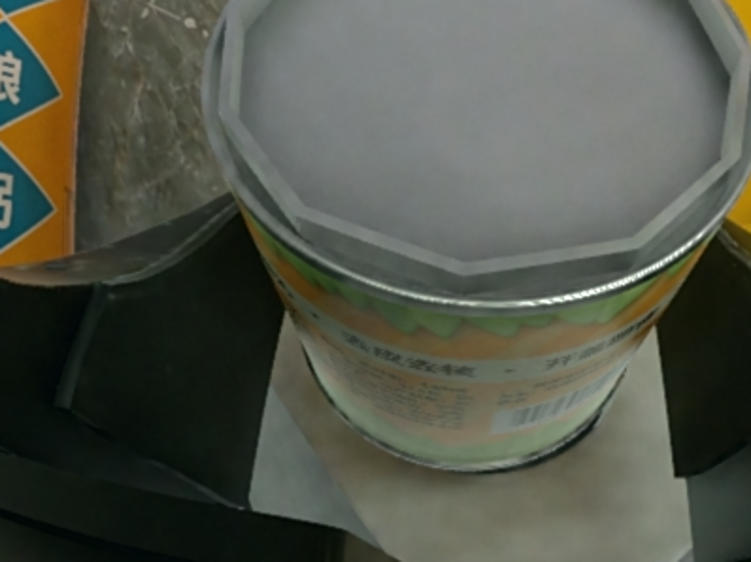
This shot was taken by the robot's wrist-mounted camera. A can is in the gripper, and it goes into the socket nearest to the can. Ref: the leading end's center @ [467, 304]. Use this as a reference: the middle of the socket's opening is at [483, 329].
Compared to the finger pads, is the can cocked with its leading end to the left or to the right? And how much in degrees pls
left, 1°
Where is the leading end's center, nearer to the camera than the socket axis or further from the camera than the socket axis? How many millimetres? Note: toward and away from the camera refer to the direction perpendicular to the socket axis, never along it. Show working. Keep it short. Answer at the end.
Leading end at [467, 304], socket at [483, 329]
Gap along the axis ≈ 26.2 mm
Pushed straight in, it lands at [464, 345]
Its miss has a component of 17.4 px nearer to the camera
Scale that way ≈ 3.49 px/mm
Offset = 17.4 / 3.49 = 5.0 mm
Final answer: nearer, 5.0 mm
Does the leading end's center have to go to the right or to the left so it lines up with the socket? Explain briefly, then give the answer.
Leading end at [467, 304], socket at [483, 329]
Gap along the axis ≈ 26.2 mm
Pushed straight in, it lands at [464, 345]
Its miss has a component of 17.0 px to the left
Scale that way ≈ 3.82 px/mm
Offset = 17.0 / 3.82 = 4.5 mm
Final answer: right
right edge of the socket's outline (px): [628, 341]
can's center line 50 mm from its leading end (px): [477, 180]
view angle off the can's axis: 24°
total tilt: 0°
